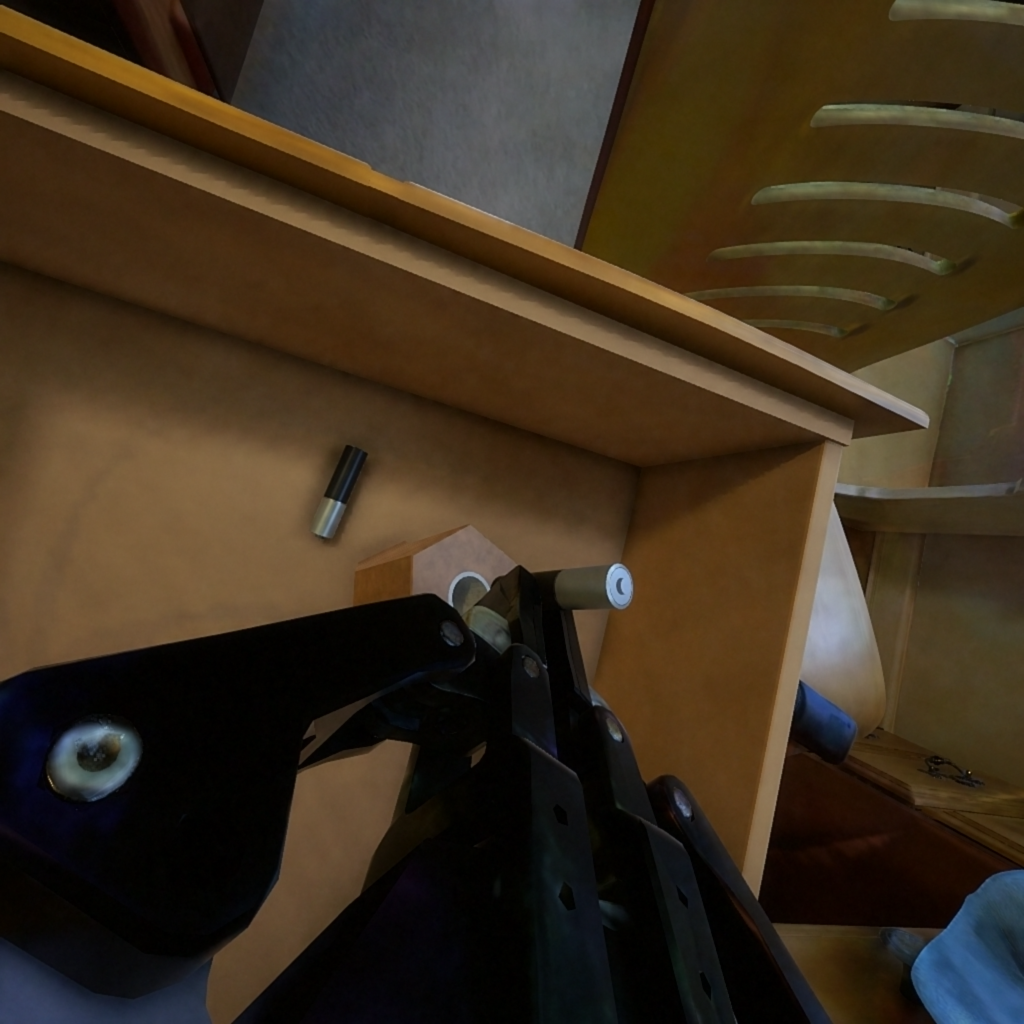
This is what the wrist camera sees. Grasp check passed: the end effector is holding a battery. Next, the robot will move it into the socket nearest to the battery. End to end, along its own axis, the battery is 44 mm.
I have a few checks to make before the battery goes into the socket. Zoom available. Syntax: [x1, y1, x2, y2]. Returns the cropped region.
[350, 480, 630, 760]
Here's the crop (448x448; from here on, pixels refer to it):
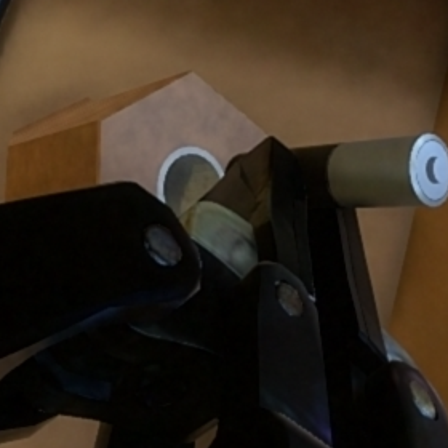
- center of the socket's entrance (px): (193, 190)
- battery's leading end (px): (243, 181)
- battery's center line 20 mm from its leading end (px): (321, 177)
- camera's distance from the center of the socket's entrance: 16.7 cm
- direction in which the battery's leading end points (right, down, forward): [-0.67, 0.16, 0.73]
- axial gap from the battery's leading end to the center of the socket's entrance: 23.5 mm
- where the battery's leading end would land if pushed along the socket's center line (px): (170, 191)

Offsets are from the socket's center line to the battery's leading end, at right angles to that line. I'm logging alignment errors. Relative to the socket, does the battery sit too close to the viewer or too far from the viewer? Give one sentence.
It sits too close to the viewer.

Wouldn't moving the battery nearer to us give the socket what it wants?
No

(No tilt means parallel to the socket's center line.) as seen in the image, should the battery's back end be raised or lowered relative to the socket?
it should be raised.

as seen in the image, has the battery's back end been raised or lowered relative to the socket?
it's been lowered.

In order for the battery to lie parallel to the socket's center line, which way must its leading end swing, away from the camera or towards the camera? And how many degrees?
0 degrees
